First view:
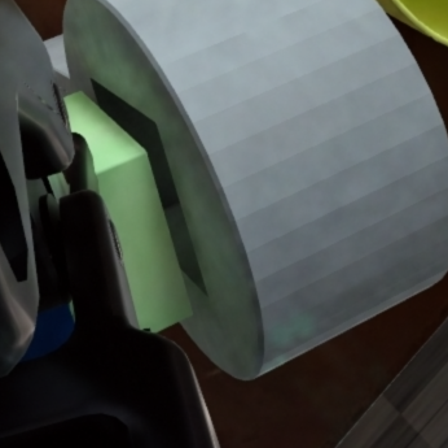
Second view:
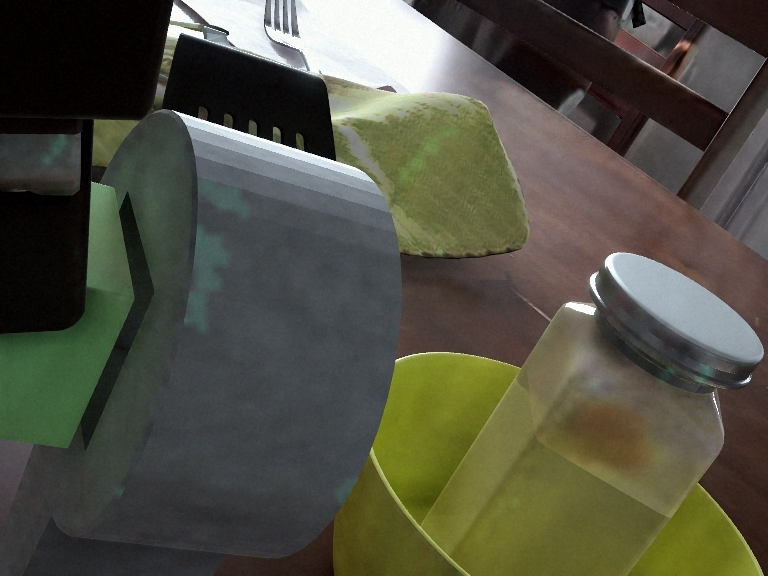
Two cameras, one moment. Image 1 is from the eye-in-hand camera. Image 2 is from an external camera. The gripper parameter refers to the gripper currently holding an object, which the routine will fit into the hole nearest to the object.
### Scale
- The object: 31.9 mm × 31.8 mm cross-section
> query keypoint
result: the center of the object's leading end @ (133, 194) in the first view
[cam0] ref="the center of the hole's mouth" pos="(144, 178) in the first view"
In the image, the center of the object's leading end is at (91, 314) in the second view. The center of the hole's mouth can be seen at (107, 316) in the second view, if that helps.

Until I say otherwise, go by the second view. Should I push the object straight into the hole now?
Not yet. Roll the object 3.6° anticlockwise, as seen from its tail end. Move the object 0.18 cm away from the viewer. Then push it straight in.
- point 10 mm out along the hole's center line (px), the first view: (94, 200)
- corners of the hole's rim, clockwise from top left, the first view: (89, 76), (156, 122), (208, 298), (135, 221)
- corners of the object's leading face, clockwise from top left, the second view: (114, 186), (135, 298), (67, 450), (56, 327)
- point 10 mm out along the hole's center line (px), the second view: (48, 304)
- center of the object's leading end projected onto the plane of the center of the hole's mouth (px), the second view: (109, 318)
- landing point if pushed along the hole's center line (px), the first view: (148, 187)
